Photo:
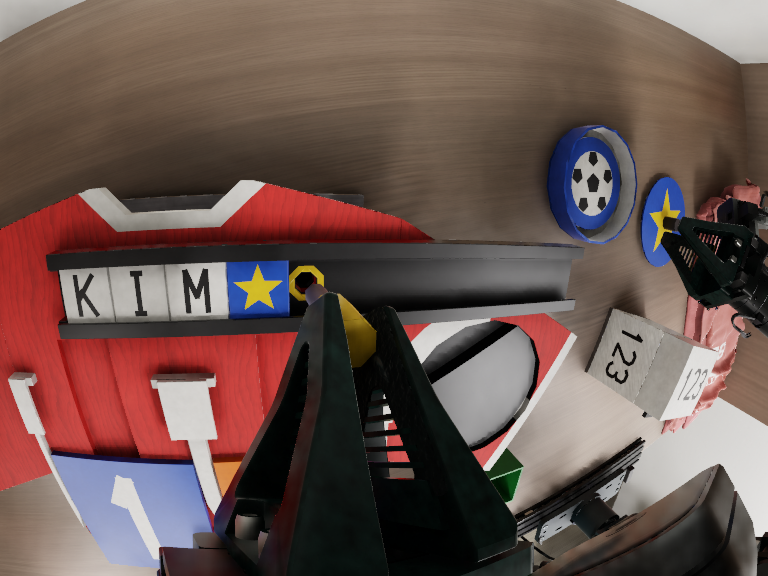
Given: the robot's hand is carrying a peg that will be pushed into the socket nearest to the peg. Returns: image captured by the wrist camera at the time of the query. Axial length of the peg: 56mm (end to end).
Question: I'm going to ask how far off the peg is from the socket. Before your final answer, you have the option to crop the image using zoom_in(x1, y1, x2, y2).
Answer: zoom_in(250, 220, 350, 320)
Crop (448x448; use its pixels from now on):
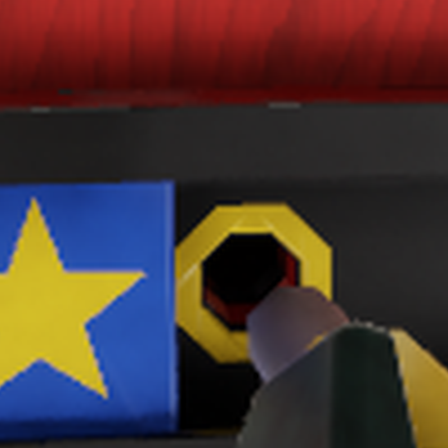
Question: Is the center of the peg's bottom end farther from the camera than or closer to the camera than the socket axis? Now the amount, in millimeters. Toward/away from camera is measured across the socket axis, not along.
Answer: Closer, 3.3 mm
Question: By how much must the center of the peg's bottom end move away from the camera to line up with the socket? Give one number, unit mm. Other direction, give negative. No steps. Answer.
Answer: +3.3
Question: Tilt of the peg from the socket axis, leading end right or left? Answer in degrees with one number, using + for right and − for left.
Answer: -3
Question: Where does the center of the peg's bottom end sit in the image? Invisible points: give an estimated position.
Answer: [289, 323]
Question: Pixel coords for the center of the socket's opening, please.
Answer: [251, 283]
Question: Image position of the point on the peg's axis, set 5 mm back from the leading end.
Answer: [299, 338]
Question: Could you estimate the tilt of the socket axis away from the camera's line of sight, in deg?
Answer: 17°
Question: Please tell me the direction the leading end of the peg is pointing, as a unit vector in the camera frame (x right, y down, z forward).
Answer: [-0.36, -0.27, 0.89]
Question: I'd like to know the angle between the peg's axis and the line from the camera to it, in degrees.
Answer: 20°
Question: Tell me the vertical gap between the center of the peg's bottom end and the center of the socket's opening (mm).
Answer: 27.6 mm
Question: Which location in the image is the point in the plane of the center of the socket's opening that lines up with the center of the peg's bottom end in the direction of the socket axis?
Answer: [256, 250]
